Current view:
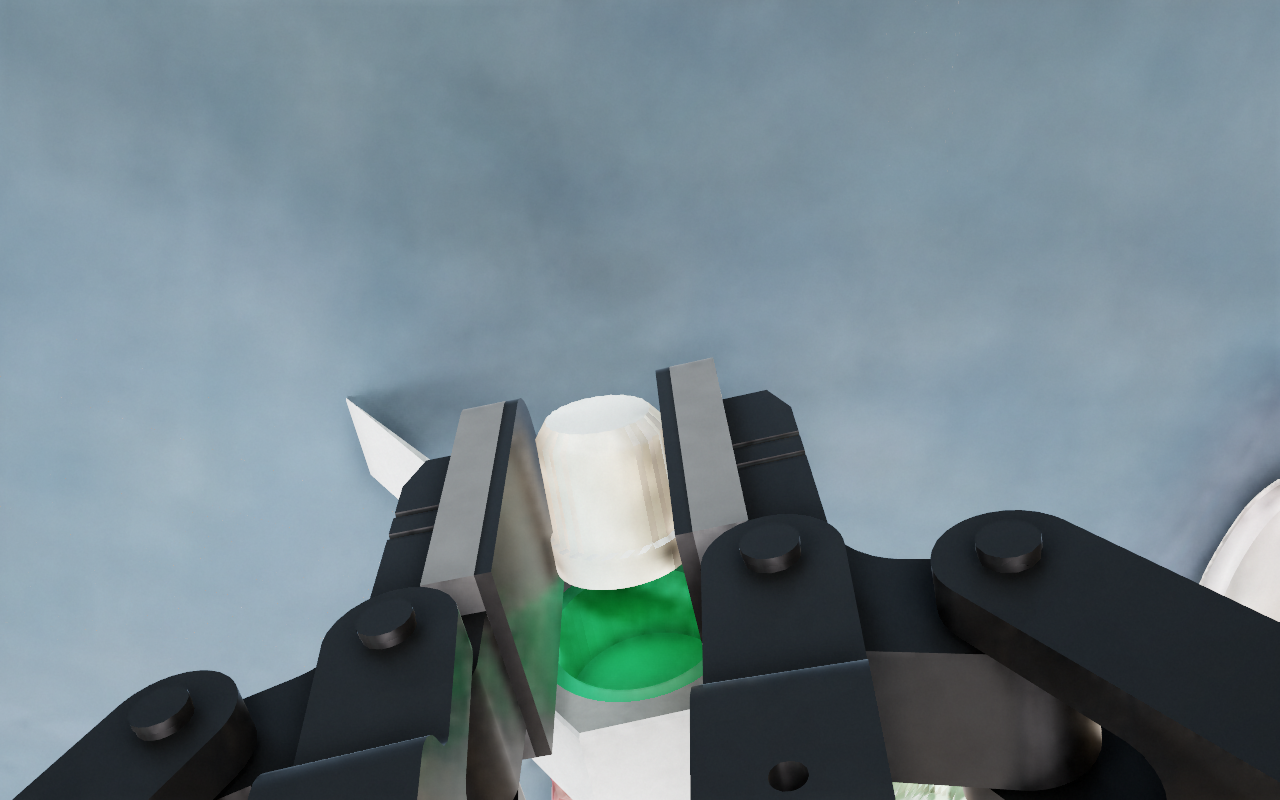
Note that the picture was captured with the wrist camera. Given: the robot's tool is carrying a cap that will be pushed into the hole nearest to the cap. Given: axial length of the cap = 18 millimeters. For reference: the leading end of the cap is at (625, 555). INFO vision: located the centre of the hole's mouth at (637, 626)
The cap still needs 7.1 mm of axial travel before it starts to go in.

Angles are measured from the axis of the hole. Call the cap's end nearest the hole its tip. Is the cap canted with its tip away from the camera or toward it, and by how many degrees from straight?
Tip toward the camera, 12.9°
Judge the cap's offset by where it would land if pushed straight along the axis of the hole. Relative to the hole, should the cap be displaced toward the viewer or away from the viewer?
Toward the viewer
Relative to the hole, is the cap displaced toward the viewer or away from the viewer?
Away from the viewer
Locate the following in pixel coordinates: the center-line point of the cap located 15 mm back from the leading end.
(602, 435)
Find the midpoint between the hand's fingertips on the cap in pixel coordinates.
(608, 484)
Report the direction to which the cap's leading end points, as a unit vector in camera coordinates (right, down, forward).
[0.17, 0.93, 0.34]
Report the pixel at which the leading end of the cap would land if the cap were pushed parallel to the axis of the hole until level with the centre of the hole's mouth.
(635, 601)
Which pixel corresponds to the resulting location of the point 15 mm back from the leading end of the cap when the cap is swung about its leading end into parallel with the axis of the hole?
(603, 450)
